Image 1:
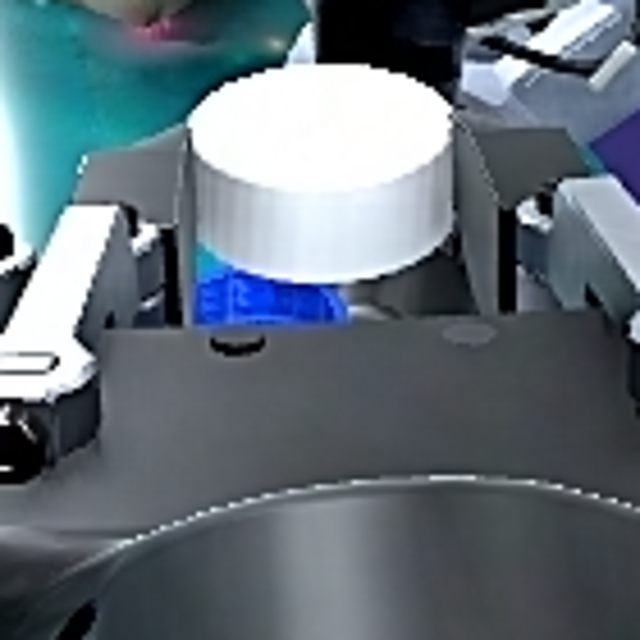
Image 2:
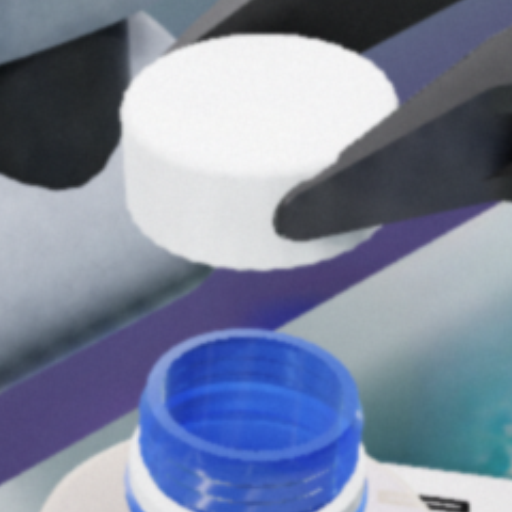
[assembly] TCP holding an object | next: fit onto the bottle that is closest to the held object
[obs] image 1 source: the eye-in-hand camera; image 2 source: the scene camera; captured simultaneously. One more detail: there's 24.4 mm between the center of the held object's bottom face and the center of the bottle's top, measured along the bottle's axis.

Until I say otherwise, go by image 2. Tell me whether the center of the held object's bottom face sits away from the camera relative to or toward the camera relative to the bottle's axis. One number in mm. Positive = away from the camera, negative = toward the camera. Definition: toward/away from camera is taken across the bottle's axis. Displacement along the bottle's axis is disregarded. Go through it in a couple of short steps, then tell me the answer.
Image 2: bottom at (259, 192), bottle at (252, 390)
Image 1: bottom at (323, 214), bottle at (250, 322)
Let g be the gap along the axis, d the offset away from image 2's camera, and s the offset to the right in image 2
s ≈ -1.2 mm
In image 2 it looks 27.4 mm out along the axis: 0.78 g + 0.62 d = 27.4
In image 1 it looks 14.6 mm out along the axis: 0.78 g - 0.38 d - 0.49 s = 14.6
Solving: g = 24.5 mm, d = 13.4 mm
So: 13.4

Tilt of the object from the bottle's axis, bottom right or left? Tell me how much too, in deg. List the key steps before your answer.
Bottom at (259, 192)
10 mm back along its center line: (258, 130)
If it were straight, that would be at (264, 128)
The difference has a component of 5.2 px left
At about 7.46 px/mm, that's 5.2 / 7.46 = 0.7 mm
Its rear end leans asin(0.7 / 10) = 4° that way, so its bottom points right
So: 4 deg right

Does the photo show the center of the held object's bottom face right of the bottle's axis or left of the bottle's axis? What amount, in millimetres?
1.2 mm left

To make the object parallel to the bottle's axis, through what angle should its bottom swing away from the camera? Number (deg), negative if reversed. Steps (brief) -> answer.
If it were straight, the object would be seen about 59° from end-on
It's seen about 57° from end-on
Its rear end leans 59 - 57 = 2° toward the camera, so its bottom points away from the camera
So: -2
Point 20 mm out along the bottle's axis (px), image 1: (243, 215)
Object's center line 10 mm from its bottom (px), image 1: (321, 151)
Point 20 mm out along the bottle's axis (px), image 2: (261, 273)
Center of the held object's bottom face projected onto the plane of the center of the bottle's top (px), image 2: (248, 334)
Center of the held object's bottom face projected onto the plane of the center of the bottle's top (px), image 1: (328, 347)
